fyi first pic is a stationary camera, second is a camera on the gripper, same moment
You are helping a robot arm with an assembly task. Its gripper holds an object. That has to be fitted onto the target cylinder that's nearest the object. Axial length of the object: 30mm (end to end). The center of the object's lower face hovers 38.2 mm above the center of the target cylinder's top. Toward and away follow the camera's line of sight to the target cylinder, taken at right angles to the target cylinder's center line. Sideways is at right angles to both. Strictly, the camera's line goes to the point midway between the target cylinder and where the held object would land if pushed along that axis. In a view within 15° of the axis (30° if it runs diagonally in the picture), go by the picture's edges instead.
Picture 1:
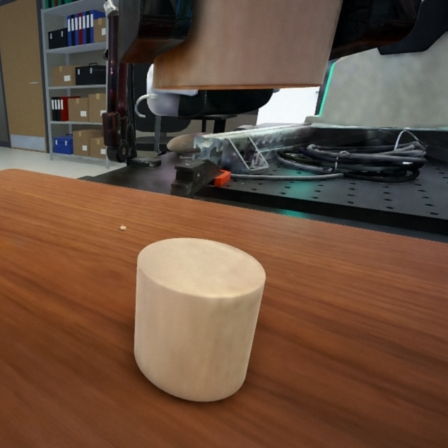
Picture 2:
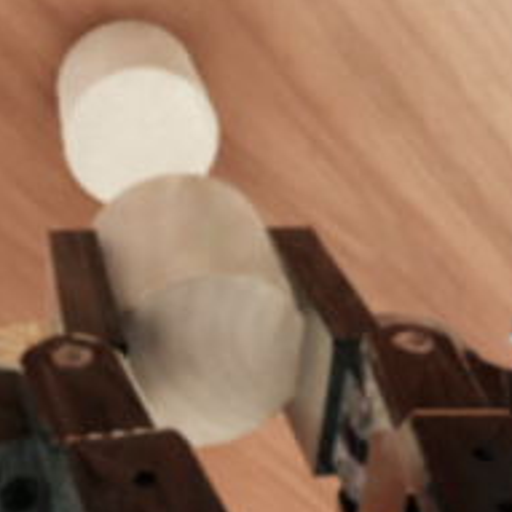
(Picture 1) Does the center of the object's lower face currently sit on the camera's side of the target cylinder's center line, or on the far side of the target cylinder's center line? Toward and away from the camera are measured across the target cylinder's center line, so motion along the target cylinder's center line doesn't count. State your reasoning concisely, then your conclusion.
Picture 1: leading end at x=229, y=88, target cylinder at x=198, y=261
Picture 2: leading end at x=174, y=254, target cylinder at x=142, y=141
Let g be the gap along the axis, d the offset away from picture 1's camera, and s the offset to the right in picture 1
s ≈ 2.1 mm
In picture 1 it looks 33.0 mm out along the axis: 0.89 g + 0.46 d - 0.01 s = 33.0
In picture 2 it looks 18.4 mm out along the axis: 0.41 g - 0.67 d + 0.61 s = 18.4
Solving: g = 38.2 mm, d = -2.2 mm
So: camera's side

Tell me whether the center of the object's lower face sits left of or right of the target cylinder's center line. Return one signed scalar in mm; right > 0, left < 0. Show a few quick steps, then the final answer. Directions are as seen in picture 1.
Leading end at x=229, y=88, target cylinder at x=198, y=261
Gap along the axis ≈ 38.2 mm
Pushed straight on, it lands at x=206, y=267
Its miss has a component of 9.4 px right
Scale that way ≈ 4.52 px/mm
Offset = 9.4 / 4.52 = 2.1 mm
So: 2.1

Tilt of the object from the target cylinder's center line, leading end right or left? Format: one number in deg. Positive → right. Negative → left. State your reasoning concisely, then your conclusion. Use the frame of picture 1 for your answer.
Leading end at x=229, y=88
10 mm back along its center line: x=239, y=26
If it were straight, that would be at x=237, y=26
The difference has a component of 1.2 px right
At about 6.25 px/mm, that's 1.2 / 6.25 = 0.2 mm
Its tail end leans asin(0.2 / 10) = 1° that way, so its leading end points left
So: -1

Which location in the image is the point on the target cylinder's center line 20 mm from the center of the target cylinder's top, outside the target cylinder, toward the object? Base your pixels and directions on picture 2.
x=155, y=187

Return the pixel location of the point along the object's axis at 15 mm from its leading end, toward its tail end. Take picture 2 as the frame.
x=190, y=304

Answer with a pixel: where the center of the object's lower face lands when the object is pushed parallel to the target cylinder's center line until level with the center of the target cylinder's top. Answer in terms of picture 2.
x=146, y=155

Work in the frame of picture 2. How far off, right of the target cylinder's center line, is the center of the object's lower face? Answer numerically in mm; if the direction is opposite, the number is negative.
0.1

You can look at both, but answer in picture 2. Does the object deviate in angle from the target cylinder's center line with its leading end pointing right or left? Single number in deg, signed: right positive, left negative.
-1

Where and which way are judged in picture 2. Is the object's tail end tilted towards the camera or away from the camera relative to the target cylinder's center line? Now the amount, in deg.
0°
